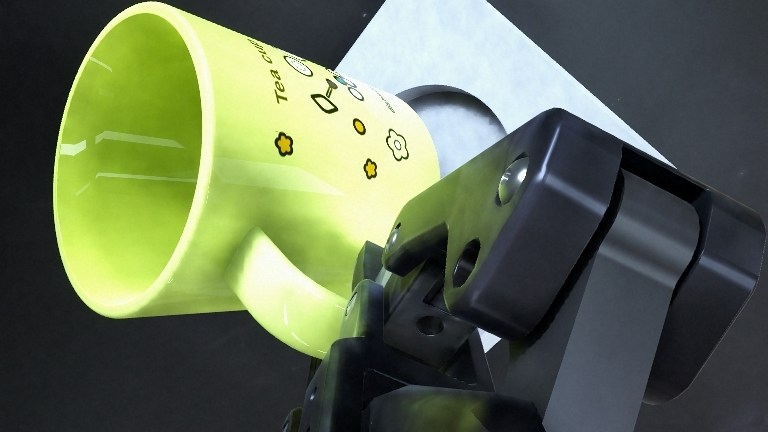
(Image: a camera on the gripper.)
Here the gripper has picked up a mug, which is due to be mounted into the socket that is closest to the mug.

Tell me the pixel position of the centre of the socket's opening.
(418, 188)
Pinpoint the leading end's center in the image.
(354, 195)
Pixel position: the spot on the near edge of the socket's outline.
(515, 207)
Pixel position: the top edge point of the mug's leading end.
(374, 90)
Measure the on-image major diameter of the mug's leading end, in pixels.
213
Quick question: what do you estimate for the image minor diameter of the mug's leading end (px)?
155
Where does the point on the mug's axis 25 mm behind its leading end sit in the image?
(307, 187)
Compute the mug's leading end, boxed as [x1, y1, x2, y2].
[284, 90, 442, 302]
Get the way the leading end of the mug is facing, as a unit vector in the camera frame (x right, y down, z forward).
[0.64, 0.08, 0.77]
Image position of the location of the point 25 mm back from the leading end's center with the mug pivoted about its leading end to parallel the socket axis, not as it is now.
(311, 187)
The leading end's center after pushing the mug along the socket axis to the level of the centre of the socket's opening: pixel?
(389, 201)
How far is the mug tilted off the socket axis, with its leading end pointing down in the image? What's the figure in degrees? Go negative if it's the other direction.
-1
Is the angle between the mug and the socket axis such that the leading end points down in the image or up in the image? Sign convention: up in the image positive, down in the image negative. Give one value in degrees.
1
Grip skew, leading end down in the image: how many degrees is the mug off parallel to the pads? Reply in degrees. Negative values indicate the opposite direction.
-1
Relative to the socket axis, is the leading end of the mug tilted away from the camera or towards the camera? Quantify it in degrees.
4 deg towards
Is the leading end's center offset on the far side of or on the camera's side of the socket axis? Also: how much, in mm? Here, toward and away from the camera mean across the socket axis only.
13.2 mm to the far side
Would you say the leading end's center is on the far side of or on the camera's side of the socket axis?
Far side
